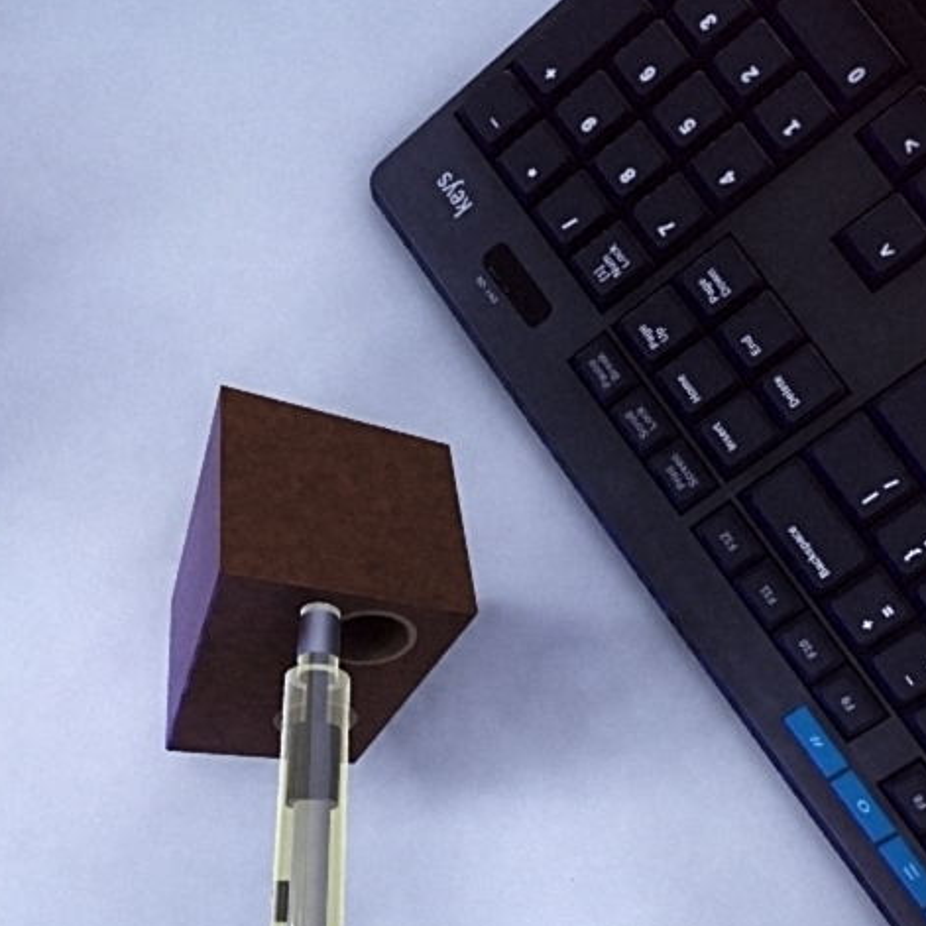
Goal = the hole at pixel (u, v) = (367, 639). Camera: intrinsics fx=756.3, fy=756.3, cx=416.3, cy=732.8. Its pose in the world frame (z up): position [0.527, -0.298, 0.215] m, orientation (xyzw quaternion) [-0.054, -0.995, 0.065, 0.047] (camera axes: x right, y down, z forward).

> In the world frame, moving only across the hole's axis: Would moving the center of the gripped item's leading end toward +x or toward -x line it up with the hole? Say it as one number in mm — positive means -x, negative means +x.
7.4

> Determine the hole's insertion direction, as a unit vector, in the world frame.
[-0.03, -0.95, -0.31]

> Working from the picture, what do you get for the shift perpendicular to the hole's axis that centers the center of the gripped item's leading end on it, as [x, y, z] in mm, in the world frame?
[-7.4, 3.5, -10.1]

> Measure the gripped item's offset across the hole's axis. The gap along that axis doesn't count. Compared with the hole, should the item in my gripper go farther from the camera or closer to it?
It should go farther from the camera.

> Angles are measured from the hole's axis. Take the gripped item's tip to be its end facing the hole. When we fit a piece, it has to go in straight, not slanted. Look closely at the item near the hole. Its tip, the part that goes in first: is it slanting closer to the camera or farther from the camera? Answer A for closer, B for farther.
A

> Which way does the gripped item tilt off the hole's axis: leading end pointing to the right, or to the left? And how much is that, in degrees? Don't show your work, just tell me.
right, 6°

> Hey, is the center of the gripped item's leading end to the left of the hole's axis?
yes

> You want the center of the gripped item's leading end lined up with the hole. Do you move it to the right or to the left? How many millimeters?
right, 7.3 mm

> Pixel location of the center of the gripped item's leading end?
(320, 612)

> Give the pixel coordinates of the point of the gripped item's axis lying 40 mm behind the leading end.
(309, 868)

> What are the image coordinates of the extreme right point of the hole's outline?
(409, 636)

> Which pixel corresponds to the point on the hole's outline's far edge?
(368, 661)

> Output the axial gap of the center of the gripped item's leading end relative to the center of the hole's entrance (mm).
1.4 mm

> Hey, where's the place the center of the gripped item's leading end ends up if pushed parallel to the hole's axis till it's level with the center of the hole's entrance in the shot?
(319, 605)

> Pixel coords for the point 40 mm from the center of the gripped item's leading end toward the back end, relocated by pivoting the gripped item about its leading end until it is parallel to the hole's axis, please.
(336, 861)
